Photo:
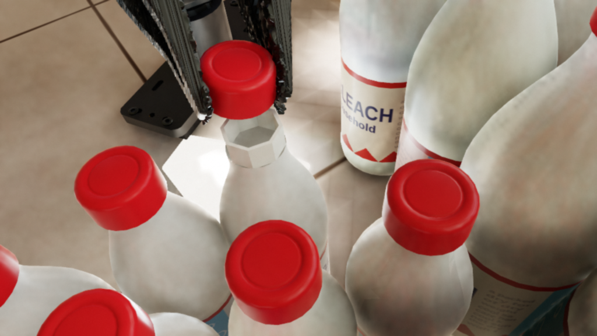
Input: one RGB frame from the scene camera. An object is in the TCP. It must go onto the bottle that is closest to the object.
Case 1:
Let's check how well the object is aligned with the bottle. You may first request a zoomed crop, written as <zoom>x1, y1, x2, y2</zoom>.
<zoom>150, 20, 300, 170</zoom>
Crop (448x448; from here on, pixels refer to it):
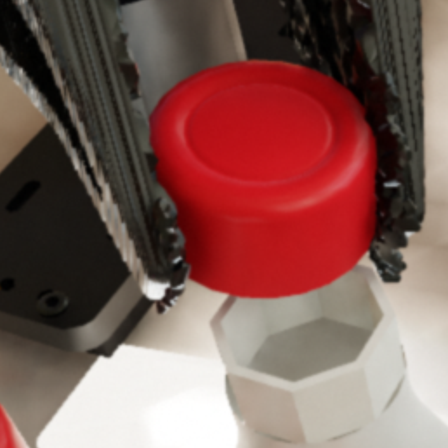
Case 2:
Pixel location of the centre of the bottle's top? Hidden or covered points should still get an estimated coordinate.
(301, 318)
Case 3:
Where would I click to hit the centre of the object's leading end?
(264, 215)
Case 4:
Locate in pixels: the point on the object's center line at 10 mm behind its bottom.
(261, 156)
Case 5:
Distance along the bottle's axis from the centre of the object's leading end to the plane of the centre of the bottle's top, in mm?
5.5 mm
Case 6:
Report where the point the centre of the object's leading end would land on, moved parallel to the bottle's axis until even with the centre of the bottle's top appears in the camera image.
(273, 246)
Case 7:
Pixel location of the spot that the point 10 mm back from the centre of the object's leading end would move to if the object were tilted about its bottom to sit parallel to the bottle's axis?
(248, 155)
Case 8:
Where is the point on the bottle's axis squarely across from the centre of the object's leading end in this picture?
(294, 288)
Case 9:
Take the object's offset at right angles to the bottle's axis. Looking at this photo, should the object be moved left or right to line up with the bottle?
It should be moved right.
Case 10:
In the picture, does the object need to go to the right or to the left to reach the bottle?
It needs to go to the right.
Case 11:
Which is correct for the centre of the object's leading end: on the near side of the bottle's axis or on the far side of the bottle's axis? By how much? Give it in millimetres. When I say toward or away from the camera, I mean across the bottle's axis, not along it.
far side, 14.5 mm
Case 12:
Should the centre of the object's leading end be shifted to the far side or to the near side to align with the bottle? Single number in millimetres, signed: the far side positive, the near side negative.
-14.5
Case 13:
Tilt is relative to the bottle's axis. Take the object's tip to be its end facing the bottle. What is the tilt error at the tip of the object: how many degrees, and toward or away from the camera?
4° away from the camera
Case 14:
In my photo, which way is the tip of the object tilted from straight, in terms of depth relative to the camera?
Away from the camera
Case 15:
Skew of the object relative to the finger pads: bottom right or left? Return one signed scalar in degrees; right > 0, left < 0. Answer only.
0
